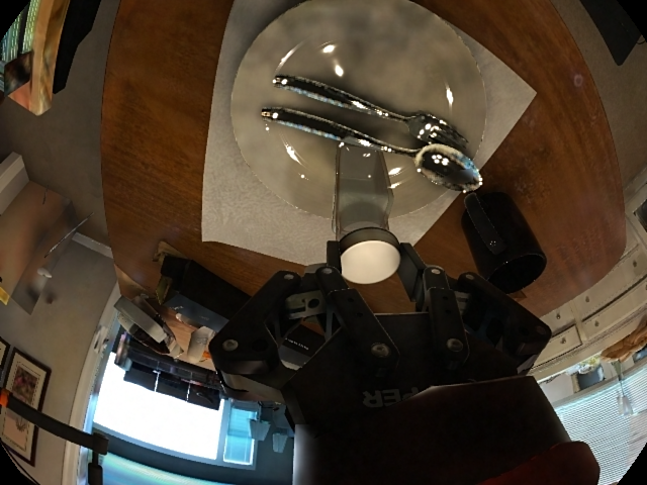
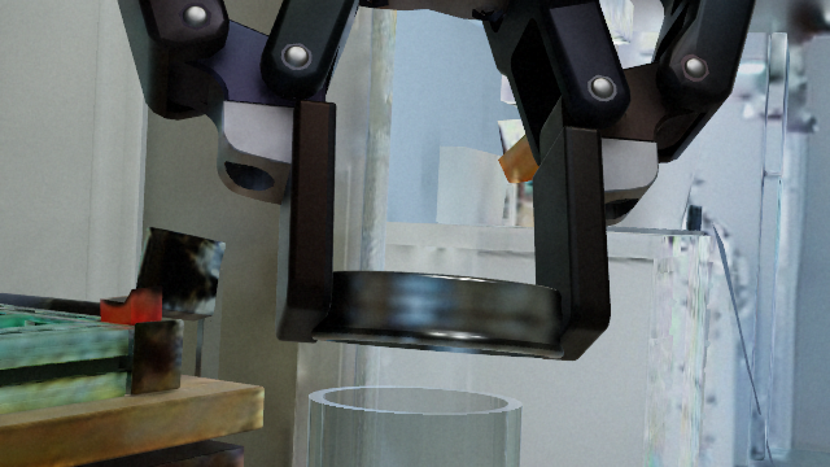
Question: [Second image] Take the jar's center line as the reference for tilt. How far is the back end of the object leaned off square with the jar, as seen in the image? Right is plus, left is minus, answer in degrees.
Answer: 2°
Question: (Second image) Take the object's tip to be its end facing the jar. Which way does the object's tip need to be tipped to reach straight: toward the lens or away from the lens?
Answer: Away from the lens, by 7°.
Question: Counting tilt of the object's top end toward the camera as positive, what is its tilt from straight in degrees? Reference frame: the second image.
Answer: -7°
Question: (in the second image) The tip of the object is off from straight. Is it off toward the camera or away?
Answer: toward
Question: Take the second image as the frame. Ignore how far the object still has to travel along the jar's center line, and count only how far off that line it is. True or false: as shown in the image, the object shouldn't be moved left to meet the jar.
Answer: False
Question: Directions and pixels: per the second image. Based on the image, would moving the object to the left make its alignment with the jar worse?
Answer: No
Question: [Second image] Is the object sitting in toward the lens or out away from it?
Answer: in
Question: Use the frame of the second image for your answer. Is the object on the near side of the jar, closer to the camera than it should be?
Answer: Yes
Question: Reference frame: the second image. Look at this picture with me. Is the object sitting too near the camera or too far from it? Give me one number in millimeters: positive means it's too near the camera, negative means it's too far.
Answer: +2.1 mm
